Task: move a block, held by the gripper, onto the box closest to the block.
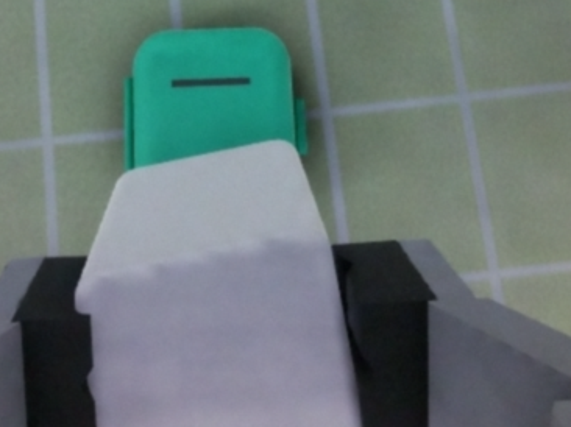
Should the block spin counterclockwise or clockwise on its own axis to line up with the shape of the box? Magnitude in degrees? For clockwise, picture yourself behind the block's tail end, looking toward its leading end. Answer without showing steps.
clockwise, 8.6°

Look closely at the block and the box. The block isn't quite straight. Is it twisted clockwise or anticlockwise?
anticlockwise

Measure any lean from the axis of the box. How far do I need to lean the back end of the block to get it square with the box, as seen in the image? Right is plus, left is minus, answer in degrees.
-2.0°

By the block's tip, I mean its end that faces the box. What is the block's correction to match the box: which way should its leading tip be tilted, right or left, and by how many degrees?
Right, 2.0 degrees

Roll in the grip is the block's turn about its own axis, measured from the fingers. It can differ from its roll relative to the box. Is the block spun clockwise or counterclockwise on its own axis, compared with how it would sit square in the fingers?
counterclockwise

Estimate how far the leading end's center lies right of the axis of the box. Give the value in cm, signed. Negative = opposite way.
0.14

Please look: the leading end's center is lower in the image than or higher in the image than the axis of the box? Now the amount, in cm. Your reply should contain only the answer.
lower, 1.60 cm

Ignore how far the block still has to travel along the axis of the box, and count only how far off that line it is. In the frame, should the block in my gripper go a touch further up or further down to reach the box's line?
up

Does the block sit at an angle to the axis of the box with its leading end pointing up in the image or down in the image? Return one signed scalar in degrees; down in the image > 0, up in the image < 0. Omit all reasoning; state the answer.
-11.2

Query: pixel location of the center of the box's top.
(213, 134)

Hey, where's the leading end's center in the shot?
(219, 240)

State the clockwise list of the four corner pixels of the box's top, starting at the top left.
(138, 42), (280, 36), (292, 231), (141, 238)

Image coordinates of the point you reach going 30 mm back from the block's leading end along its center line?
(228, 355)

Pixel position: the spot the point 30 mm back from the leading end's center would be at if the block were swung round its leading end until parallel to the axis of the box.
(219, 306)

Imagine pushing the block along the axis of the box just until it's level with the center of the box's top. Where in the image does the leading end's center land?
(218, 203)
